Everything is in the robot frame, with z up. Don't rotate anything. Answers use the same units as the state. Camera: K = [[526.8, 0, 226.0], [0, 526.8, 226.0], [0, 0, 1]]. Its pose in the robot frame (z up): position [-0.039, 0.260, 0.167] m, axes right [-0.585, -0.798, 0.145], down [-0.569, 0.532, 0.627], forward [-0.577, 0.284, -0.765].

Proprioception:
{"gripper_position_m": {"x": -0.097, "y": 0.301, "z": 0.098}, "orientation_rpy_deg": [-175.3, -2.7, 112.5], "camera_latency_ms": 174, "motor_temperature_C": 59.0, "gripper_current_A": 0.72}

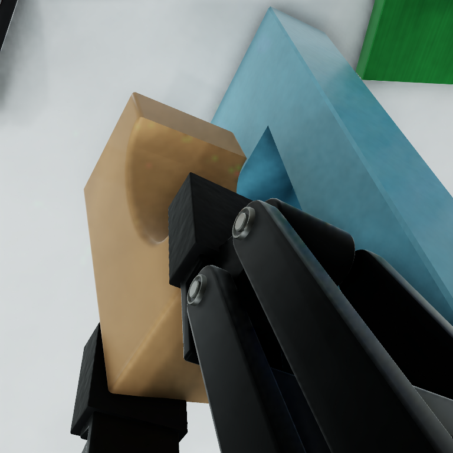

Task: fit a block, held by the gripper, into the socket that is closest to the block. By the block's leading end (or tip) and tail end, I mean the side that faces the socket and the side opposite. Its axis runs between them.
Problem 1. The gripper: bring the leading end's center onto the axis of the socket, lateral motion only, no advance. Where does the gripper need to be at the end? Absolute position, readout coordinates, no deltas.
{"x": -0.096, "y": 0.300, "z": 0.092}
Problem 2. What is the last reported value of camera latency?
174 ms
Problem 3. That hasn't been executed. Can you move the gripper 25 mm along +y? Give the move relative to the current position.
{"x": 0.000, "y": 0.025, "z": 0.000}
